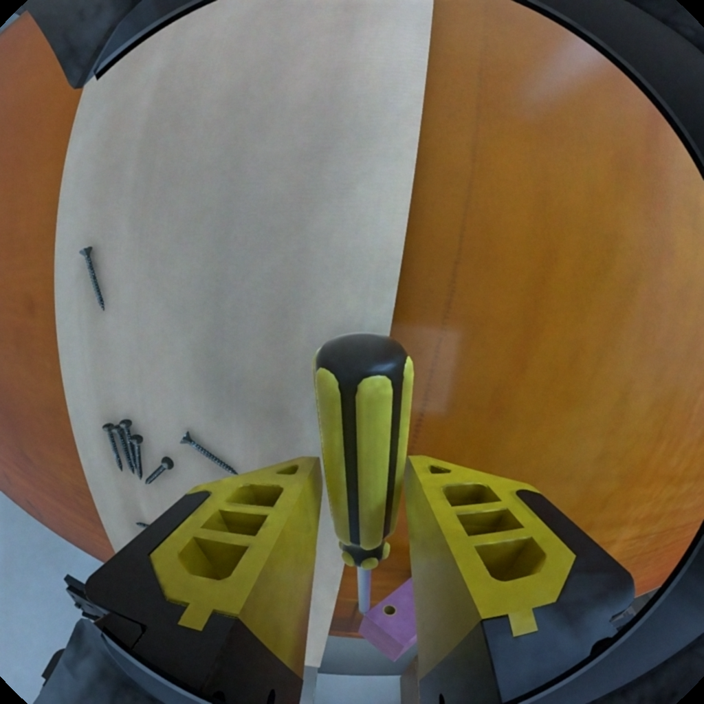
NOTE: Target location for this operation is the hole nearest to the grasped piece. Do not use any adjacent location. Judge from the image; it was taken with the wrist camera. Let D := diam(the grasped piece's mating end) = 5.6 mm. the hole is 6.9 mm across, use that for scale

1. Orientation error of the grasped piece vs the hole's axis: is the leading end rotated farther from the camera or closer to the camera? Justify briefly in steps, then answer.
Leading end at (364,614)
50 mm back along its center line: (364,582)
If it were straight, that would be at (380,565)
The difference has a component of 18.9 px closer to the camera
At about 1.66 px/mm, that's 18.9 / 1.66 = 11.4 mm
Its rear end leans asin(11.4 / 50) = 13° that way, so its leading end points farther from the camera
=> farther
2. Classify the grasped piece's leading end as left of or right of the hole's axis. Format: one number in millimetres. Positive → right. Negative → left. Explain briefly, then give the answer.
Leading end at (364,614), hole at (389,610)
Gap along the axis ≈ 4.5 mm
Pushed straight in, it lands at (363,617)
Its miss has a component of 22.0 px left
Scale that way ≈ 1.71 px/mm
Offset = 22.0 / 1.71 = 12.9 mm
=> -12.9
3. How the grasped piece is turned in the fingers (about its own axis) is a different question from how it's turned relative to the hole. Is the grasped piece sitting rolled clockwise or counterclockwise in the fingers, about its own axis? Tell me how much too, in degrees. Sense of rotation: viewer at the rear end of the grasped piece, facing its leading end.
Unclear from this view: probably between 36° clockwise and 5° clockwise. I'd look again from closer, or from another side.
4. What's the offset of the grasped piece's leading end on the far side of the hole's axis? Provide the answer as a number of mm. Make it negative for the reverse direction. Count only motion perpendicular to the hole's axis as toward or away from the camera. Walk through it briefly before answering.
Leading end at (364,614), hole at (389,610)
Gap along the axis ≈ 4.5 mm
Pushed straight in, it lands at (363,617)
Its miss has a component of 15.2 px closer to the camera
Scale that way ≈ 1.37 px/mm
Offset = 15.2 / 1.37 = 11.1 mm
=> -11.1
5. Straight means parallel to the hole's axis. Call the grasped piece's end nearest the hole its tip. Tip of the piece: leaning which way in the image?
Right
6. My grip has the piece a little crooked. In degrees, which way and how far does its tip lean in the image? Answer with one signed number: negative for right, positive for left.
-4°
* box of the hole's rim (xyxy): [383, 605, 395, 614]
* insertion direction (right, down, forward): [-0.12, 0.96, 0.27]
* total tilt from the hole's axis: 14°
